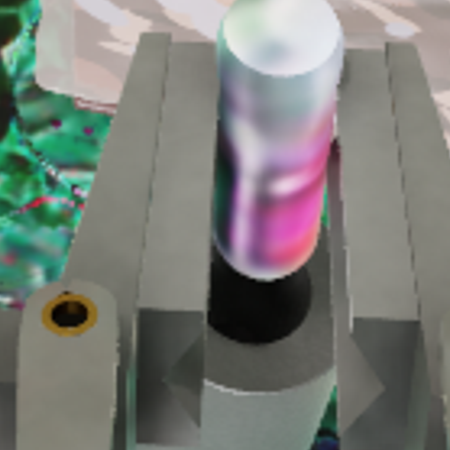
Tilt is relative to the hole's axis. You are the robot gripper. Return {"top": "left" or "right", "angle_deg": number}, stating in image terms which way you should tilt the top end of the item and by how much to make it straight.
{"top": "right", "angle_deg": 5}

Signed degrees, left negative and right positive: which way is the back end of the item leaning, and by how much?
-5°

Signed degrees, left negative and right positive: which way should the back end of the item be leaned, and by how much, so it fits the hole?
+5°

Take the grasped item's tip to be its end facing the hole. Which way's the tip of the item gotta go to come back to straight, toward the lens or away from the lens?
Toward

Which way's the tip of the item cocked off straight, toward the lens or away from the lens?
Away
